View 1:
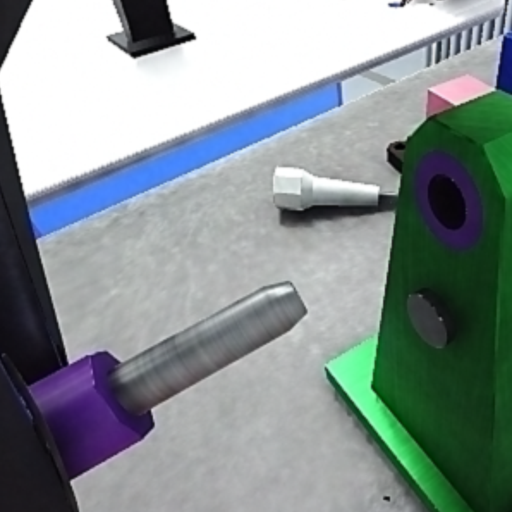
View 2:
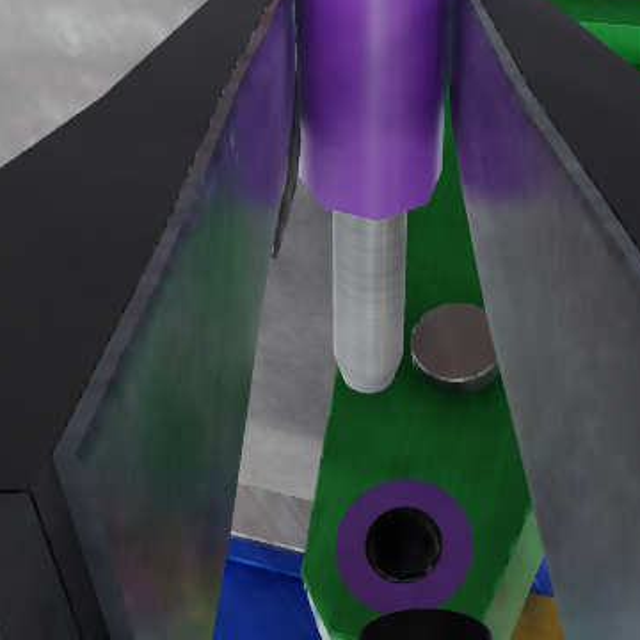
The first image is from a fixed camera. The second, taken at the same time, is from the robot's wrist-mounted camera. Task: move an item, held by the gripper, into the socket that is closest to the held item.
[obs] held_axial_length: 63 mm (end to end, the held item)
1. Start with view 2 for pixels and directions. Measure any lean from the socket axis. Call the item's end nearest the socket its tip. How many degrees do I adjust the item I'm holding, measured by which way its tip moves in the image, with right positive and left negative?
10°

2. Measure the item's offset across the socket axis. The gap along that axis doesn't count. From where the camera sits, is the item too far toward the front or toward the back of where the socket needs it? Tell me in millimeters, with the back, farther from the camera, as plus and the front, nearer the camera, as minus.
+2.6 mm

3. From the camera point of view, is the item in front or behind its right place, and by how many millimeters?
Behind, 2.6 mm

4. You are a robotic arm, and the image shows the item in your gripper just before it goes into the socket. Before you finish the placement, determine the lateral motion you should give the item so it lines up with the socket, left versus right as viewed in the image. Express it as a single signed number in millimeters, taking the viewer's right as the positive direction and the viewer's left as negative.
-0.7 mm

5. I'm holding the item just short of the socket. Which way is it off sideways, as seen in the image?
Right.

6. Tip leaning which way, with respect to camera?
Toward the camera.

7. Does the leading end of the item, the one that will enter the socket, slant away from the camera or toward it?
toward
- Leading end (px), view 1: [299, 296]
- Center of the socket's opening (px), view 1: [446, 202]
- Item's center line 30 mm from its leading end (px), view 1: [119, 395]
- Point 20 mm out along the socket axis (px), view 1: [353, 250]
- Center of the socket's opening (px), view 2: [403, 544]
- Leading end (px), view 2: [368, 374]
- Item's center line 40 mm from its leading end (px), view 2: [371, 89]
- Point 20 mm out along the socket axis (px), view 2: [380, 452]
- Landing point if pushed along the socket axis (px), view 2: [404, 524]
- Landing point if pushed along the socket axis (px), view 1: [448, 216]

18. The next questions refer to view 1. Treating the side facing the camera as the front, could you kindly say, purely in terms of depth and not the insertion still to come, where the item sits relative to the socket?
Behind it

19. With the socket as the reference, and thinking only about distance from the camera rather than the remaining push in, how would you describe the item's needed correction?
Closer to the camera
